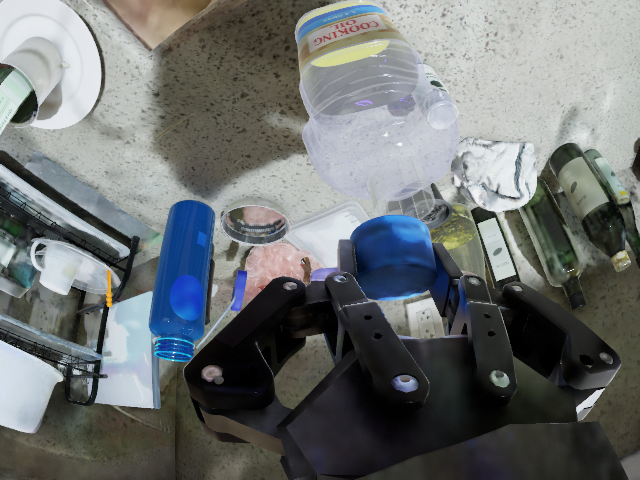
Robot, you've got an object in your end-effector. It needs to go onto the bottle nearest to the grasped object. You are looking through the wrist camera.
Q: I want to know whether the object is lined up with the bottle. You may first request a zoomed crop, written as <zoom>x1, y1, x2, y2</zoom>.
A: <zoom>290, 140, 470, 320</zoom>
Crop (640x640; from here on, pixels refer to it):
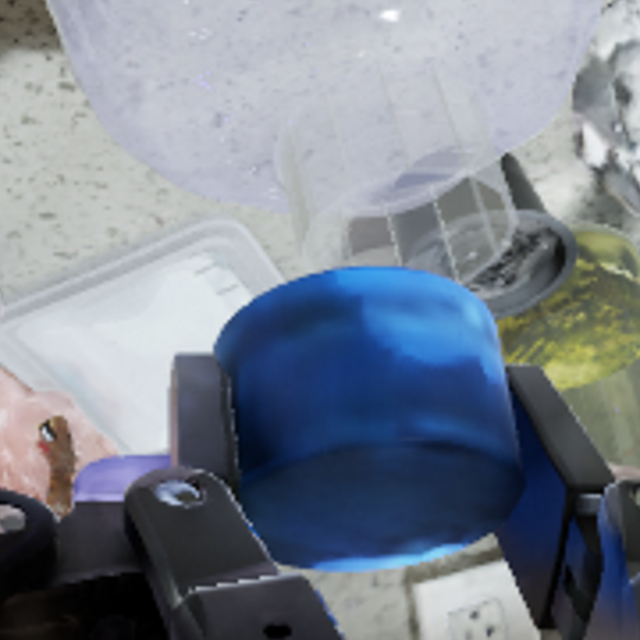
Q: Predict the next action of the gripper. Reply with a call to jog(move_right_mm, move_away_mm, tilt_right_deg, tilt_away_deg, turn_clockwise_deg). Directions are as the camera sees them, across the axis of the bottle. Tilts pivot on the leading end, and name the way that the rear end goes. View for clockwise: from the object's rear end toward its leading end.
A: jog(12.2, 8.3, 4, 1, 0)
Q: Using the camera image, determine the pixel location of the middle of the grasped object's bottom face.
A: (353, 347)
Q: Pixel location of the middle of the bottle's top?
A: (409, 240)
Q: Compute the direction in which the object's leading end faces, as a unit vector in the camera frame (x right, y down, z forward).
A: [0.01, -0.85, 0.53]
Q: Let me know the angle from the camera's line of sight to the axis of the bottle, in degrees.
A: 54°
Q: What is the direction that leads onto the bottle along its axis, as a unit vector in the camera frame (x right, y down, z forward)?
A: [-0.07, -0.84, 0.54]
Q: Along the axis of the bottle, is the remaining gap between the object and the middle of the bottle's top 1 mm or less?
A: No
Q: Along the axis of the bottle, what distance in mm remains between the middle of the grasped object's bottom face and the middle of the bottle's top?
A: 22.1 mm
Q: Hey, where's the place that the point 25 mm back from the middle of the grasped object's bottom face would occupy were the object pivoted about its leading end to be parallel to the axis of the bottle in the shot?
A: (385, 503)
